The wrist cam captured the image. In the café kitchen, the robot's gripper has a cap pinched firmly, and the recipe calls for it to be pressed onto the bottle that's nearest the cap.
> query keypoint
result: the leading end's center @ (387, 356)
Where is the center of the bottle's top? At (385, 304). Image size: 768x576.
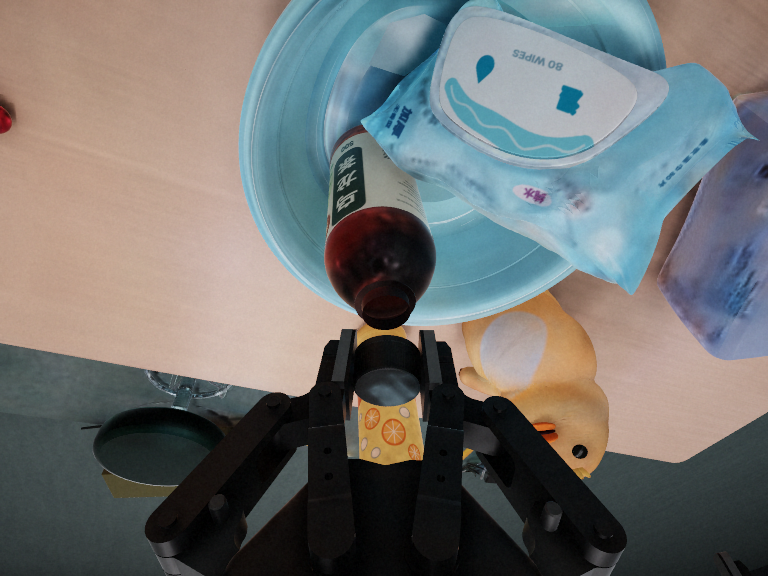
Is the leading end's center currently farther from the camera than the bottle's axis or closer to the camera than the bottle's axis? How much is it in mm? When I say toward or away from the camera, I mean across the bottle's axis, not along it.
farther, 1.5 mm
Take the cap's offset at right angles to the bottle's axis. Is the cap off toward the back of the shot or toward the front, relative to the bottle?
Toward the back
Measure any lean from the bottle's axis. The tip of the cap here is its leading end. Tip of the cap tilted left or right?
Right
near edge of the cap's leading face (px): (384, 334)
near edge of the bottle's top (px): (382, 280)
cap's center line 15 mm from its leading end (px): (387, 383)
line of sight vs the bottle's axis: 43.8 degrees
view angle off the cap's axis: 50.9 degrees
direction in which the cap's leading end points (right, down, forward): [0.02, -0.67, 0.75]
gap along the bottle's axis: 33.7 mm
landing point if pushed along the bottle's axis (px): (381, 306)
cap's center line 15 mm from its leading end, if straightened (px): (390, 383)
